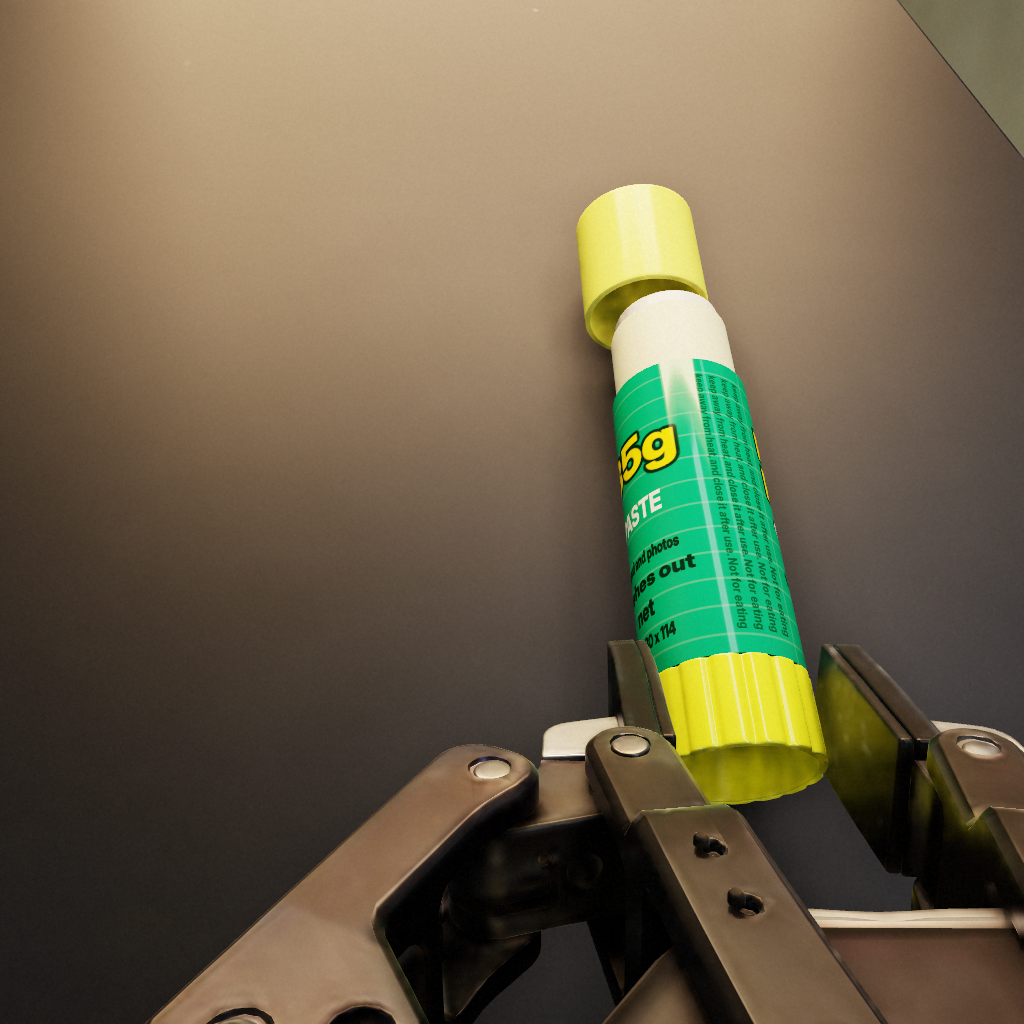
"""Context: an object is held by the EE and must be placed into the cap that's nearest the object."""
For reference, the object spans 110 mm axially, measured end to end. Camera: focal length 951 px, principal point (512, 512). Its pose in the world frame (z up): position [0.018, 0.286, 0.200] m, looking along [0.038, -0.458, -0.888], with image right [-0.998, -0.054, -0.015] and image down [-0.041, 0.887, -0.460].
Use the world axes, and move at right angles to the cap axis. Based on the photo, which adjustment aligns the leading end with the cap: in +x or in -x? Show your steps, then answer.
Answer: Move right ≈ -4.1 mm, along [-0.97, -0.10, 0.21]
Move away from the camera ≈ 1.8 mm, along [-0.21, -0.02, -0.98]
x: -4.1 × -0.97 + 1.8 × -0.21 = 3.6 mm
=> +x

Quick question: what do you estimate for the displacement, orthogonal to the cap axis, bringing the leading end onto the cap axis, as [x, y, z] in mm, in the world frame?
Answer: [3.6, 0.4, -2.6]

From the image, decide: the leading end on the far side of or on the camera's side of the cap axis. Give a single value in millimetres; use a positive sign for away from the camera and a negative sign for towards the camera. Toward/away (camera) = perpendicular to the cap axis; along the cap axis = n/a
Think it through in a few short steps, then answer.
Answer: Leading end at (666, 328), cap at (646, 316)
Gap along the axis ≈ 5.8 mm
Pushed straight in, it lands at (662, 309)
Its miss has a component of 4.6 px towards the camera
Scale that way ≈ 2.57 px/mm
Offset = 4.6 / 2.57 = 1.8 mm
=> -1.8

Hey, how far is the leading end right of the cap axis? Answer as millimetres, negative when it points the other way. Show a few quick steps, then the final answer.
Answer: Leading end at (666, 328), cap at (646, 316)
Gap along the axis ≈ 5.8 mm
Pushed straight in, it lands at (662, 309)
Its miss has a component of 17.1 px right
Scale that way ≈ 4.18 px/mm
Offset = 17.1 / 4.18 = 4.1 mm
=> 4.1

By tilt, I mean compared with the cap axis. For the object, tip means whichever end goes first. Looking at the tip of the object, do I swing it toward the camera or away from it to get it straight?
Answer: Toward

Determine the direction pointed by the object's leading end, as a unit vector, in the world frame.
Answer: [0.08, -0.99, -0.14]

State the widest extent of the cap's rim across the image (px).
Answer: 116 px

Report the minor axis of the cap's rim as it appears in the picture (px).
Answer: 70 px

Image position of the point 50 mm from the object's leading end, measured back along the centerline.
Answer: (693, 496)

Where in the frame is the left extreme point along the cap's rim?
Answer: (590, 327)

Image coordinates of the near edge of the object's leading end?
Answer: (660, 289)

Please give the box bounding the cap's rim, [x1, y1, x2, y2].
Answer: [590, 279, 704, 350]

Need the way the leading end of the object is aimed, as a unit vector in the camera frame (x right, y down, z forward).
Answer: [-0.02, -0.81, 0.58]

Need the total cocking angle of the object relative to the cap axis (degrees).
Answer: 9°
